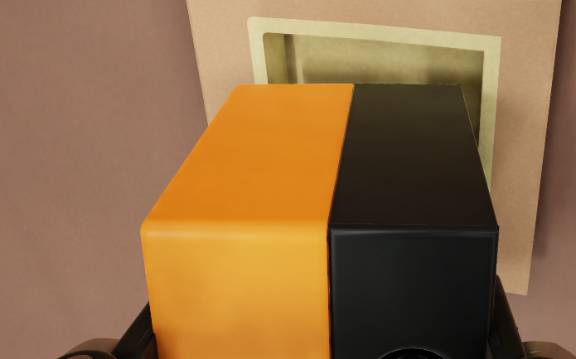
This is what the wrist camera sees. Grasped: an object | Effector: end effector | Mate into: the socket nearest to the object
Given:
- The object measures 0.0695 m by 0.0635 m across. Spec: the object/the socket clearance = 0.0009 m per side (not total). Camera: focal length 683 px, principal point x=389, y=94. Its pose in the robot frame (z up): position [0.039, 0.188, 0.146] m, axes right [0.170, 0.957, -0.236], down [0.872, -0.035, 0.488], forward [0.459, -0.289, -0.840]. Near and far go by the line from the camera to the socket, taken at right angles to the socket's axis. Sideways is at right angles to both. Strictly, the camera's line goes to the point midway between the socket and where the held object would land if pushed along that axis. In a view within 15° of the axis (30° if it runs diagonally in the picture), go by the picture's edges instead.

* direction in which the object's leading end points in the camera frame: [0.01, -0.34, 0.94]

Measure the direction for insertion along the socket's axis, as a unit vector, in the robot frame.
[0.00, 0.00, -1.00]
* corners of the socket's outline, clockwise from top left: x=261, y=29, x=484, y=49, x=472, y=246, x=284, y=218
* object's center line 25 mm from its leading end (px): x=343, y=235

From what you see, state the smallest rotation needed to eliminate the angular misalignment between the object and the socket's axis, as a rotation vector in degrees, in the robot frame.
[14, 8, 0]

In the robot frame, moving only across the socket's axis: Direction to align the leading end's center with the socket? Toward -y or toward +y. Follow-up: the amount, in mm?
4.8 mm +y

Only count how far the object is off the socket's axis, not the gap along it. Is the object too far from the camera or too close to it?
Too far from the camera, by 9.0 mm.

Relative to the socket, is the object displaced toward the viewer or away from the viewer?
Away from the viewer
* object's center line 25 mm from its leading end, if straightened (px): x=323, y=247

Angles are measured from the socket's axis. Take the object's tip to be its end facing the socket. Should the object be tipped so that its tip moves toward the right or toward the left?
Its tip should move toward the right.
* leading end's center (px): x=349, y=190

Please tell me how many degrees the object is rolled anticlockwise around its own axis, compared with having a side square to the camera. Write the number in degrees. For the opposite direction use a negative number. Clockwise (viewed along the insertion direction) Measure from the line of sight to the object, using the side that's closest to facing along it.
8
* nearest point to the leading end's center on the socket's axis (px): x=360, y=169

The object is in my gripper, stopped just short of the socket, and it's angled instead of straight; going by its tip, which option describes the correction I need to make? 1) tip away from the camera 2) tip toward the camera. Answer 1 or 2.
2

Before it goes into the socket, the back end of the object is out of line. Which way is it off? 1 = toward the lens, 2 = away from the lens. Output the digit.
1
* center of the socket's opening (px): x=372, y=143
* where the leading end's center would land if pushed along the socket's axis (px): x=362, y=164
